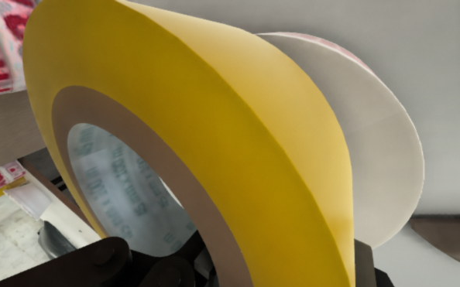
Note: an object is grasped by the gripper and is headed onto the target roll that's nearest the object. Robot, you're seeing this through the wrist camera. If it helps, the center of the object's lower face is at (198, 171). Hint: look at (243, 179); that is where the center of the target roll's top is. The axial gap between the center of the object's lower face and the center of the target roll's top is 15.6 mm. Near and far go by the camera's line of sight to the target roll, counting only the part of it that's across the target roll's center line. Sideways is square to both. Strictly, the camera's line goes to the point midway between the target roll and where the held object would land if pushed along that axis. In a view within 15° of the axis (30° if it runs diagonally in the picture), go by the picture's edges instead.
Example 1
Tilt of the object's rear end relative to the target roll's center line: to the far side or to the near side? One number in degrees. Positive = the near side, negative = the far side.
2
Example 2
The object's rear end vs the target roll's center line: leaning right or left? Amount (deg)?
Left, 7 degrees
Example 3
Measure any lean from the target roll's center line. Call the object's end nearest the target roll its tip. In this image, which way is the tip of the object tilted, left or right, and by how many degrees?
Right, 7 degrees
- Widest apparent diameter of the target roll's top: 284 px
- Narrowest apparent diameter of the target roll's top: 215 px
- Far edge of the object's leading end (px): (170, 219)
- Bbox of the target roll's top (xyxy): [150, 34, 426, 262]
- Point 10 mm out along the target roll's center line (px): (236, 190)
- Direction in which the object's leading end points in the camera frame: [0.55, -0.41, 0.72]
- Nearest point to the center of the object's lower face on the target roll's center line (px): (232, 197)
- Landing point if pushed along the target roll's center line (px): (212, 156)
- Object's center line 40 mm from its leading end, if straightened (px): (141, 233)
